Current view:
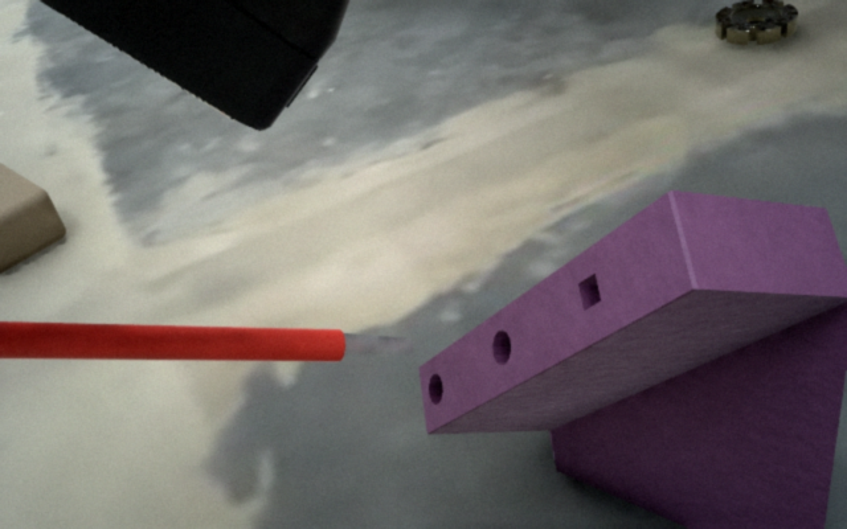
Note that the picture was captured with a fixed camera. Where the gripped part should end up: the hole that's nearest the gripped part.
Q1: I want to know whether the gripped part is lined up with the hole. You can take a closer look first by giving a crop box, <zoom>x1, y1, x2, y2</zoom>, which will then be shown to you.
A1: <zoom>210, 199, 540, 529</zoom>
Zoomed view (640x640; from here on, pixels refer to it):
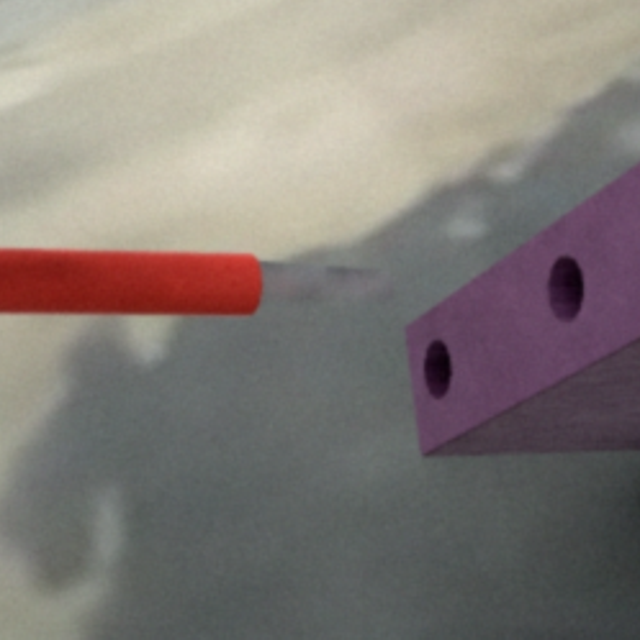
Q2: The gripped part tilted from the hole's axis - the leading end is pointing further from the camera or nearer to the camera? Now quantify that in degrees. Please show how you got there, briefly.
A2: Leading end at [387, 287]
30 mm back along its center line: [87, 282]
If it were straight, that would be at [89, 283]
The difference has a component of 2.0 px further from the camera
At about 2.93 px/mm, that's 2.0 / 2.93 = 0.7 mm
Its tail end leans asin(0.7 / 30) = 1° that way, so its leading end points nearer to the camera
So: nearer, 1°
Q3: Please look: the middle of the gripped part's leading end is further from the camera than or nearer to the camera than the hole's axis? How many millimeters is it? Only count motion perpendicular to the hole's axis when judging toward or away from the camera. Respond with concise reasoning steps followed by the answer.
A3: Leading end at [387, 287], hole at [565, 288]
Gap along the axis ≈ 21.5 mm
Pushed straight in, it lands at [574, 289]
Its miss has a component of 8.6 px nearer to the camera
Scale that way ≈ 4.98 px/mm
Offset = 8.6 / 4.98 = 1.7 mm
So: nearer, 1.7 mm
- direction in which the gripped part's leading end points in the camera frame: [0.91, 0.05, 0.42]
